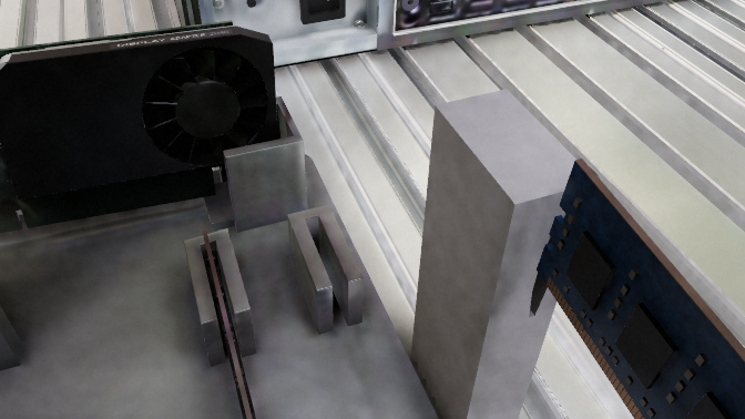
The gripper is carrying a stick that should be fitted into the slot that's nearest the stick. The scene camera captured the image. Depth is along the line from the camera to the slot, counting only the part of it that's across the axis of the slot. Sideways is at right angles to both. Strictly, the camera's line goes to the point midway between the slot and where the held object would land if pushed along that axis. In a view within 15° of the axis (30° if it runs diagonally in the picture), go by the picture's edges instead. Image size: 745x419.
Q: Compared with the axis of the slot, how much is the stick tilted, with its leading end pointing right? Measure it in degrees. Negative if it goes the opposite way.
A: +3
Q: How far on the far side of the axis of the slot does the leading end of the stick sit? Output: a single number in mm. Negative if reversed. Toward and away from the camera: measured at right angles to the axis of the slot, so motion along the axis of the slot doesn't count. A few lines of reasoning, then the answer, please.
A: Leading end at (557, 219), slot at (544, 272)
Gap along the axis ≈ 4.1 mm
Pushed straight in, it lands at (544, 204)
Its miss has a component of 55.5 px to the near side
Scale that way ≈ 2.7 px/mm
Offset = 55.5 / 2.7 = 20.6 mm
Answer: -20.6
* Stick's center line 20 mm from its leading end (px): (622, 307)
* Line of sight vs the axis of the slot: 61 degrees
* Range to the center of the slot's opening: 14.4 cm
